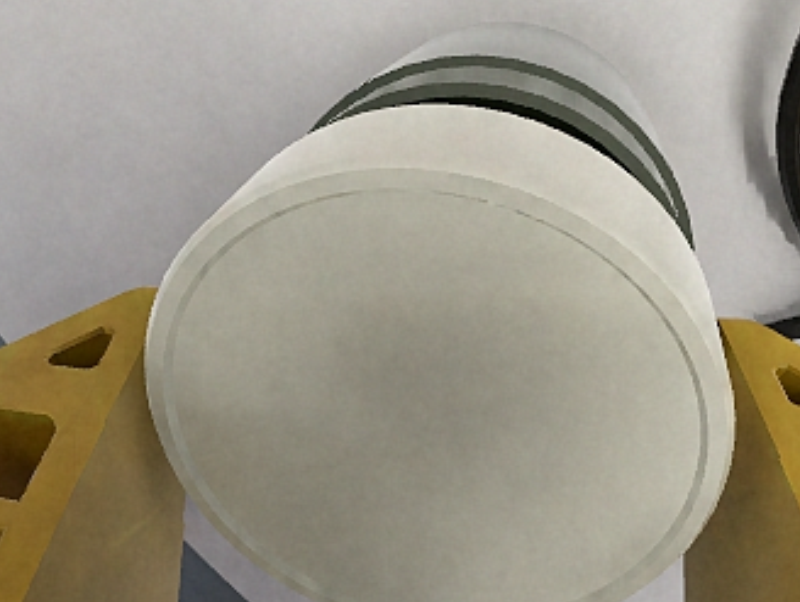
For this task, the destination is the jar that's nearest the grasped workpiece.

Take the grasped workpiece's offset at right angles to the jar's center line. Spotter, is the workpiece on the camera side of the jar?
No

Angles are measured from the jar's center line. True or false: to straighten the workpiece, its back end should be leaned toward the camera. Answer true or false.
true

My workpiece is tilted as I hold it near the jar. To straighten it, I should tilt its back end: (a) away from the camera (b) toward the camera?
b

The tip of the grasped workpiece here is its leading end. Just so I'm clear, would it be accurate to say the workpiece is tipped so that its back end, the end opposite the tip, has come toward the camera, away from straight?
No
